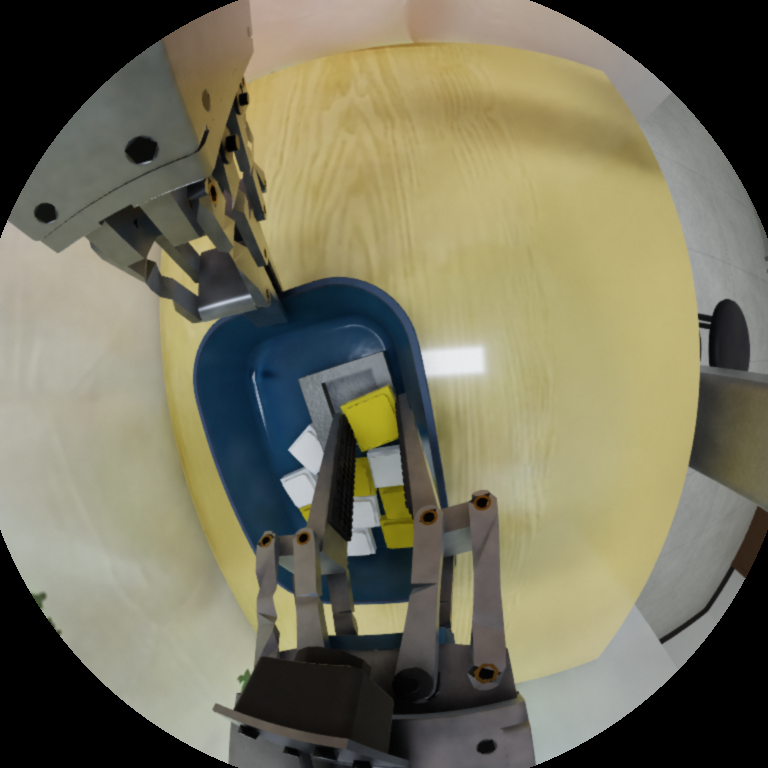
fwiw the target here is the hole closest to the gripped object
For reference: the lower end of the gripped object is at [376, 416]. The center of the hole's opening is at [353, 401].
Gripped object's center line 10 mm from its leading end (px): [374, 421]
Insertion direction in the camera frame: [0.11, -0.13, 0.99]
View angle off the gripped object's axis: 16.3°
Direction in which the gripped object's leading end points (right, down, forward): [0.10, -0.14, 0.99]
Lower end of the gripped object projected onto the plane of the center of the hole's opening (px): [379, 411]
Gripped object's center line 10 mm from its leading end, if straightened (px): [374, 420]

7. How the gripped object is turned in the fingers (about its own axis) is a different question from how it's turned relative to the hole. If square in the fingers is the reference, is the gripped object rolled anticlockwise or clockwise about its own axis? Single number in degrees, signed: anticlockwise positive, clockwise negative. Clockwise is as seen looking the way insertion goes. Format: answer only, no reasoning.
5.7

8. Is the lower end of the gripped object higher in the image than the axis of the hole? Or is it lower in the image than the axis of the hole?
Lower

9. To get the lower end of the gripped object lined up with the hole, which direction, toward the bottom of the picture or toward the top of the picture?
Up

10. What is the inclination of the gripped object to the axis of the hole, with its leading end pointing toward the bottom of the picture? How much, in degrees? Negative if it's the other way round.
-0.4

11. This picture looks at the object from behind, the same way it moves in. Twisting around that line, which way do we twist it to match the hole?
Clockwise.

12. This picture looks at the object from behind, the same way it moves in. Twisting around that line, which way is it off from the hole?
Counterclockwise.
